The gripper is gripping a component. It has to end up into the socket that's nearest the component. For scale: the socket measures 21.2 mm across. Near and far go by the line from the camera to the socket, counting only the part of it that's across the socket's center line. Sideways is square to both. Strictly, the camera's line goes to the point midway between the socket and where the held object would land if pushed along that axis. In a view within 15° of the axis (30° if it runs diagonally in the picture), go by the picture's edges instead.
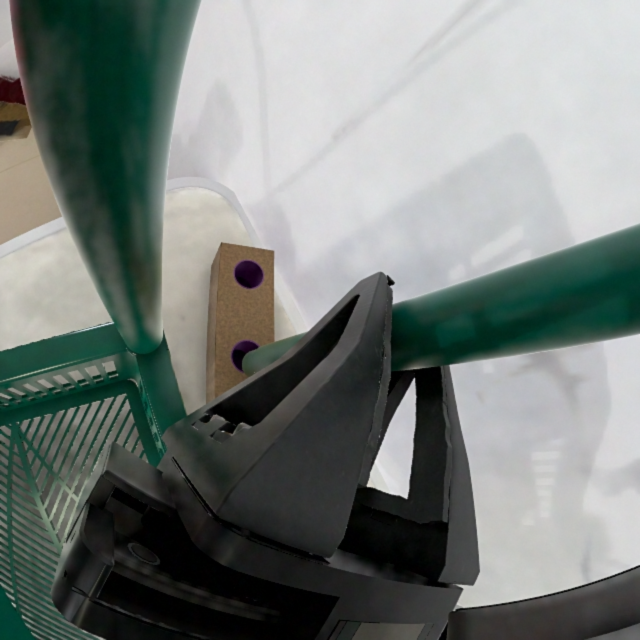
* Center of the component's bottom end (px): [255, 365]
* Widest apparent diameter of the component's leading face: 30 px
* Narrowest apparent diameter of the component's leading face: 27 px
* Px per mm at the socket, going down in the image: 1.5
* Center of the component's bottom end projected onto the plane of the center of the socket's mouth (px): [249, 368]

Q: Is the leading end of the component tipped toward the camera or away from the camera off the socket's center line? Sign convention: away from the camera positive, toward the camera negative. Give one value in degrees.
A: -1.7

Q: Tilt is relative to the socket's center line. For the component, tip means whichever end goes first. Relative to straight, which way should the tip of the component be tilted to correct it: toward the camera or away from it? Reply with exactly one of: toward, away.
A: away
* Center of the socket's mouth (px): [247, 356]
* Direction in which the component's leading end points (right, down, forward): [-0.53, 0.19, 0.83]

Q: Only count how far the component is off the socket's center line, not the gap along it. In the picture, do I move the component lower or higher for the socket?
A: Move it higher in the picture.

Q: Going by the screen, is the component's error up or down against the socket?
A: The error is down on the screen.
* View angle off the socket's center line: 17.8°
